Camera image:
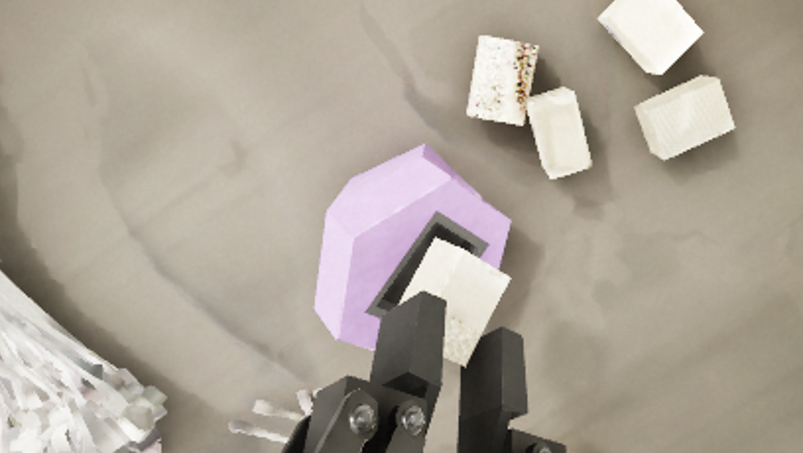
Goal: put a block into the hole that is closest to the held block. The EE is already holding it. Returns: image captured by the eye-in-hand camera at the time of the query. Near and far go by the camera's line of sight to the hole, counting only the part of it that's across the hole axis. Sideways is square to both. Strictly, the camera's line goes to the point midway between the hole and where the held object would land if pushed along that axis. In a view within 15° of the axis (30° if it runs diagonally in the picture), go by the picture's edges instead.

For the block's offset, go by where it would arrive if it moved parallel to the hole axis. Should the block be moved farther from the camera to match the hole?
Yes
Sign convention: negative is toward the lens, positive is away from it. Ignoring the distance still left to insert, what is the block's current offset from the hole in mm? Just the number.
-12
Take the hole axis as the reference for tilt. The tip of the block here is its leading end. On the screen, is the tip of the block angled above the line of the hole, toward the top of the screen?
No
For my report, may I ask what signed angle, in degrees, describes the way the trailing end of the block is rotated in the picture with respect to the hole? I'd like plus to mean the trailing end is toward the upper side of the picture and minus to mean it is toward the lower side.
+8°
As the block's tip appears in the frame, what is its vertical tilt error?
Tip tilted down
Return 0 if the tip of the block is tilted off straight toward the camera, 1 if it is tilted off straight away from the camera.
1
